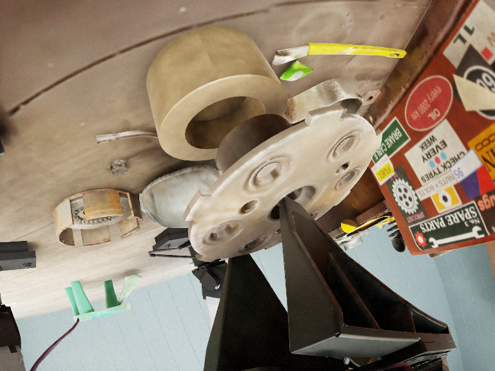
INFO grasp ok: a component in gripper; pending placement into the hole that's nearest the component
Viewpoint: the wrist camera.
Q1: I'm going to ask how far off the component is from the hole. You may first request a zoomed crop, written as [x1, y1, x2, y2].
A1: [130, 0, 360, 230]
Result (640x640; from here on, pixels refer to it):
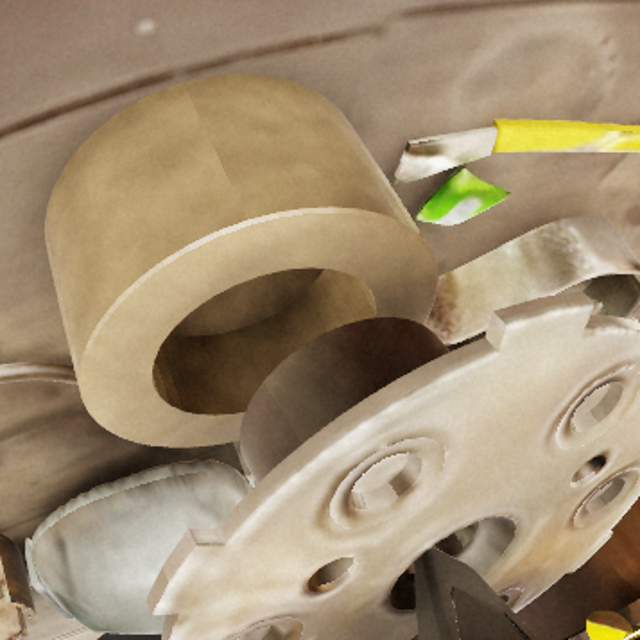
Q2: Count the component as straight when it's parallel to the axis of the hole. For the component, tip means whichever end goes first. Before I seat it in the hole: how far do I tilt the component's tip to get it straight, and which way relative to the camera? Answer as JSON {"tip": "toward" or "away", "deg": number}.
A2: {"tip": "toward", "deg": 12}
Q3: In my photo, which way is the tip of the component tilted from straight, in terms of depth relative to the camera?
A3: Away from the camera
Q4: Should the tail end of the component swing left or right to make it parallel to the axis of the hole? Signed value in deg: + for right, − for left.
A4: -8
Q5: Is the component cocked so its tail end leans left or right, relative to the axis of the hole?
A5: Right
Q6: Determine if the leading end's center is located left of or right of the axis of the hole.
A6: Right
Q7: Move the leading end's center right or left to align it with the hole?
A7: Left
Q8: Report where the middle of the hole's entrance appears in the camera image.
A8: (267, 349)
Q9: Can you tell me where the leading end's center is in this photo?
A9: (346, 406)
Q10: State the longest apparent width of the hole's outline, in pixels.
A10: 238 px
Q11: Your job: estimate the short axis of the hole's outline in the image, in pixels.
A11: 124 px
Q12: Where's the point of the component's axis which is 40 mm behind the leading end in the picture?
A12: (447, 555)
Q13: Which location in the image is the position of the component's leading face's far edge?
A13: (370, 462)
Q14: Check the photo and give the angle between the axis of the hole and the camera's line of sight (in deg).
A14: 58°
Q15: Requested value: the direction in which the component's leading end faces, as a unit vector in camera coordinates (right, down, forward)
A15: [-0.44, -0.75, 0.49]
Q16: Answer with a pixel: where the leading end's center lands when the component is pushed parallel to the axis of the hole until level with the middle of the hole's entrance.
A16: (310, 329)
